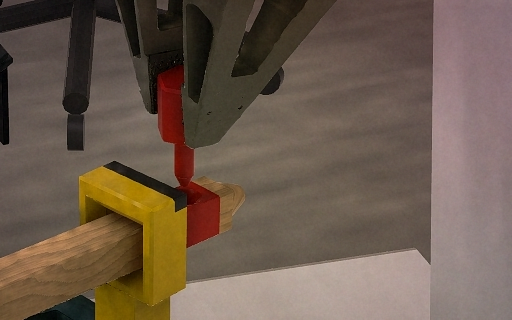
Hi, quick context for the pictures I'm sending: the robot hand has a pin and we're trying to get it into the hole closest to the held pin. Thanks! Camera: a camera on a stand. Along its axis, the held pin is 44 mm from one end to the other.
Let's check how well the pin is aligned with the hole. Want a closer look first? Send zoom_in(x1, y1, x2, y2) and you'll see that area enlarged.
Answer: zoom_in(120, 130, 260, 270)
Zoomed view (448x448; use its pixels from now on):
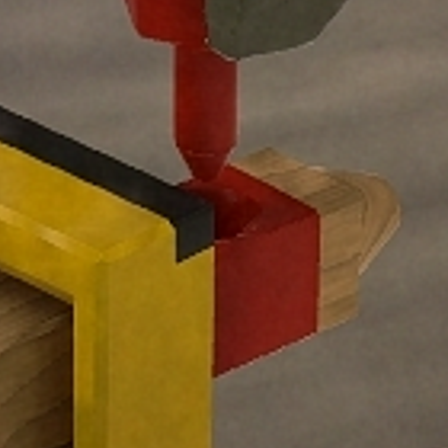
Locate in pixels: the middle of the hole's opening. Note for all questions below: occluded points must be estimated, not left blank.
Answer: (204, 213)
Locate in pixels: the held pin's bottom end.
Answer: (205, 174)
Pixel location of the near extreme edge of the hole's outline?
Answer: (204, 238)
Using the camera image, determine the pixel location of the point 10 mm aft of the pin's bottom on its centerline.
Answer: (205, 99)
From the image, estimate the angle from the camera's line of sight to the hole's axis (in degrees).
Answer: 62 deg
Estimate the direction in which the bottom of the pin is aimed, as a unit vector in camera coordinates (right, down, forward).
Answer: [-0.02, 0.82, 0.57]
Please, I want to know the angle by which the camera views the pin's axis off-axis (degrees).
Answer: 54 deg
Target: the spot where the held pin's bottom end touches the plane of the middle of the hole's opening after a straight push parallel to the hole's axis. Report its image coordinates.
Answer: (205, 225)
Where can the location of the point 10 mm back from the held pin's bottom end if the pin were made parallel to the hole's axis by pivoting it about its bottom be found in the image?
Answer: (207, 93)
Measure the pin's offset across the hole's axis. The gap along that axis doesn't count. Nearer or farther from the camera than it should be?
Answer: nearer
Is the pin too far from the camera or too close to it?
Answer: Too close to the camera, by 2.8 mm.
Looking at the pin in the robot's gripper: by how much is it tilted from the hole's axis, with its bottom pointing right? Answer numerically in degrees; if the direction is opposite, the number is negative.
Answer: 1
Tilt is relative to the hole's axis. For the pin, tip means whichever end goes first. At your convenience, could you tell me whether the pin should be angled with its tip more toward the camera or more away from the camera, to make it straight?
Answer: Toward
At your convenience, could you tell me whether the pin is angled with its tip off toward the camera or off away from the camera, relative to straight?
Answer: Away
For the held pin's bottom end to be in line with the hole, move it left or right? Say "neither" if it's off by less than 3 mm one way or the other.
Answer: neither
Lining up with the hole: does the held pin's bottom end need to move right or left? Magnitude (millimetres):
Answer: 0.0 mm
